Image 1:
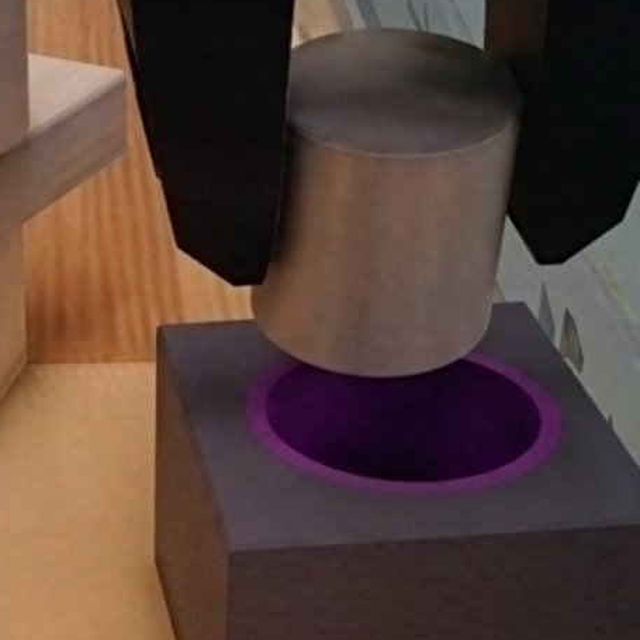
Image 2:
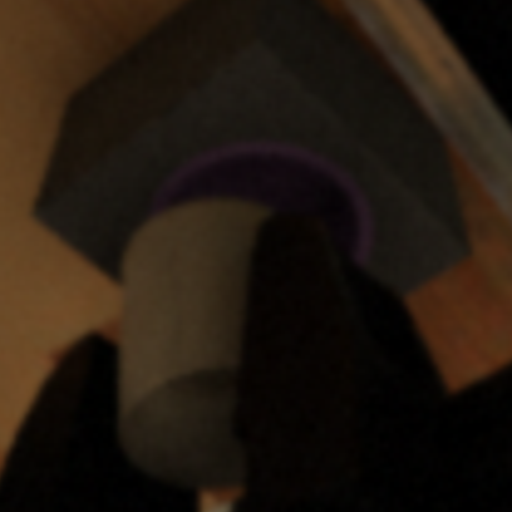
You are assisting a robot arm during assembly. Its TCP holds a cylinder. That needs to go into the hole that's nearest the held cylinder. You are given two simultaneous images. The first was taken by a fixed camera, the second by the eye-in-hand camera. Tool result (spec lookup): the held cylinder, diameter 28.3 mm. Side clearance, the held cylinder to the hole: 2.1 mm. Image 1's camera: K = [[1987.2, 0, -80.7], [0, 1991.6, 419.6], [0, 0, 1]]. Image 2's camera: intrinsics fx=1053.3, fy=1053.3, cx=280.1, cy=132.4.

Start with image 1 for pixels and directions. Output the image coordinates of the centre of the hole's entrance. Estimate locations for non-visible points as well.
(401, 411)

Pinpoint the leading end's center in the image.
(368, 307)

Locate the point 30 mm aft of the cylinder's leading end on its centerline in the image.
(392, 89)

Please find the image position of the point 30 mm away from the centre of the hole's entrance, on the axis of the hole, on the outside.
(419, 180)

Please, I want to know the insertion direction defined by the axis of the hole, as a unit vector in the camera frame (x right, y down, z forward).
[0.05, 0.87, 0.50]

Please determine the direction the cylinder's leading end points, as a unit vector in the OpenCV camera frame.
[0.05, 0.78, 0.63]

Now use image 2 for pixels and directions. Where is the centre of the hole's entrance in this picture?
(260, 235)

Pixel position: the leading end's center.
(215, 263)

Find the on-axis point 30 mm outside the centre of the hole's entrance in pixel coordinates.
(257, 369)

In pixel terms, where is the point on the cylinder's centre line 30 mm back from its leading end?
(227, 430)

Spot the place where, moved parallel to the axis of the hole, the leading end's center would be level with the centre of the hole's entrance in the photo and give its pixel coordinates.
(218, 220)

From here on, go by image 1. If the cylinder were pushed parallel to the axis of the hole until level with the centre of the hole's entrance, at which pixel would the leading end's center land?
(363, 385)

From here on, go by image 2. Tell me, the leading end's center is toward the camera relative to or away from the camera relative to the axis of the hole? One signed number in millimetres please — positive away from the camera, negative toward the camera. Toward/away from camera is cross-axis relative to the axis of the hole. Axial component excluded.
-3

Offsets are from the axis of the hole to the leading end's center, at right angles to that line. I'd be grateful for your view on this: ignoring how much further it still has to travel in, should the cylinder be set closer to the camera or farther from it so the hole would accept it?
farther

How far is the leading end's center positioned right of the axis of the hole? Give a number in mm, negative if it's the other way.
-7

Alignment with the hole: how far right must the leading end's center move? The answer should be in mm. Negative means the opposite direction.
+7

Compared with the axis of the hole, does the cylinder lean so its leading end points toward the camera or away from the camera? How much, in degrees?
Toward, 7°

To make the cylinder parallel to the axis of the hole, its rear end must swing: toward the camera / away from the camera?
Toward

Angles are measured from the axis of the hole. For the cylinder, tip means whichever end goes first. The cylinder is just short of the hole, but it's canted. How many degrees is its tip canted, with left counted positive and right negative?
+6°

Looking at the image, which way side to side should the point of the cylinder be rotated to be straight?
Right
